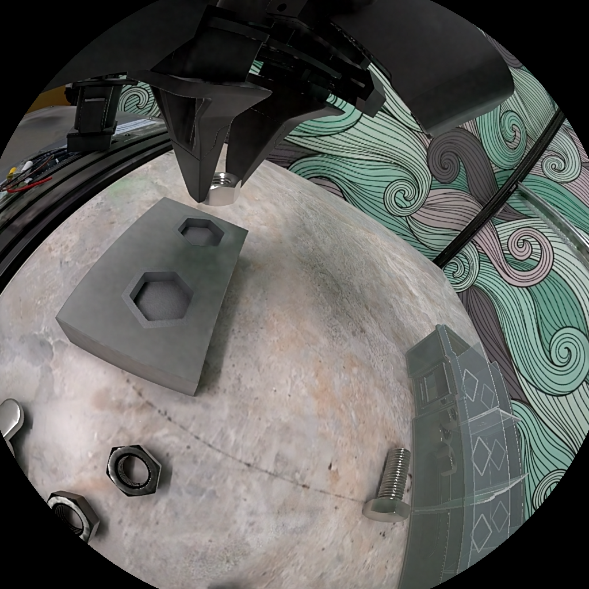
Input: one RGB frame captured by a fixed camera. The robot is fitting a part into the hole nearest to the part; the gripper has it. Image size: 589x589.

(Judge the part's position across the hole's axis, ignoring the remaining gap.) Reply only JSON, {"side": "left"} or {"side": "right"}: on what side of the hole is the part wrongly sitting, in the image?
{"side": "right"}
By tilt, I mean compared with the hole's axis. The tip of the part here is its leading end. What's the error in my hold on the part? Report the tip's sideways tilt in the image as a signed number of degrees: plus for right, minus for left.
15°
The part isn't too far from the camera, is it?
Yes, it is.
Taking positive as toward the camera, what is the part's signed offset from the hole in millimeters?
-5 mm
